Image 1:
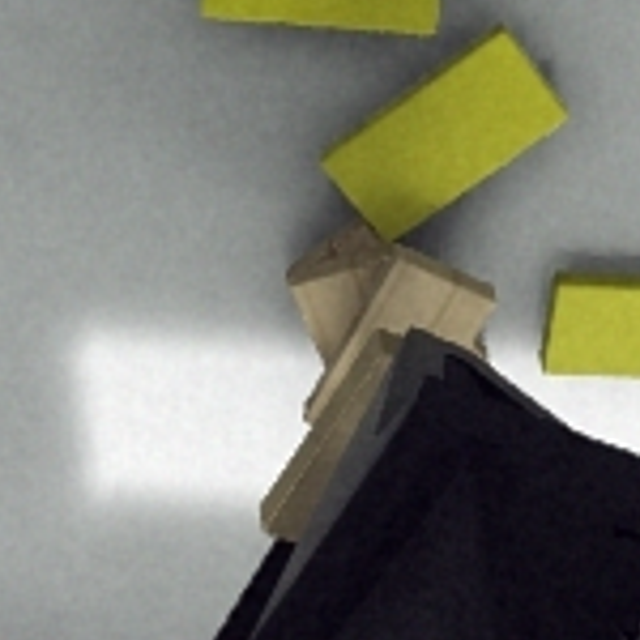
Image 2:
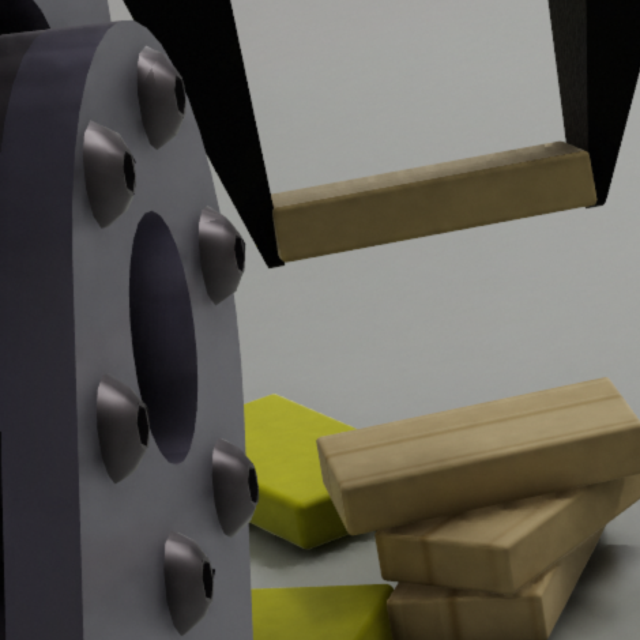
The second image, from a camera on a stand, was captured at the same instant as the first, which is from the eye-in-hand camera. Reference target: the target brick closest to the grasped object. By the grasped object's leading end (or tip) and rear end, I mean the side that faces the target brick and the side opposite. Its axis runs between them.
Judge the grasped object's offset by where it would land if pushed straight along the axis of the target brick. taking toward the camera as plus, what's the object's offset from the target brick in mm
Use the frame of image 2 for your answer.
+6.4 mm
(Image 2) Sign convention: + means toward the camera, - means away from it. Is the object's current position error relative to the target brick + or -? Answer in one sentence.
The error is +.
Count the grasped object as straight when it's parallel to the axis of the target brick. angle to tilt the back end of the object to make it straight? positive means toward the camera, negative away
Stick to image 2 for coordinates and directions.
+11.7°
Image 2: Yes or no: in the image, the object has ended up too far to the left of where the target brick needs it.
Yes
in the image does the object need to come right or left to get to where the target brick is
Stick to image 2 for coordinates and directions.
right
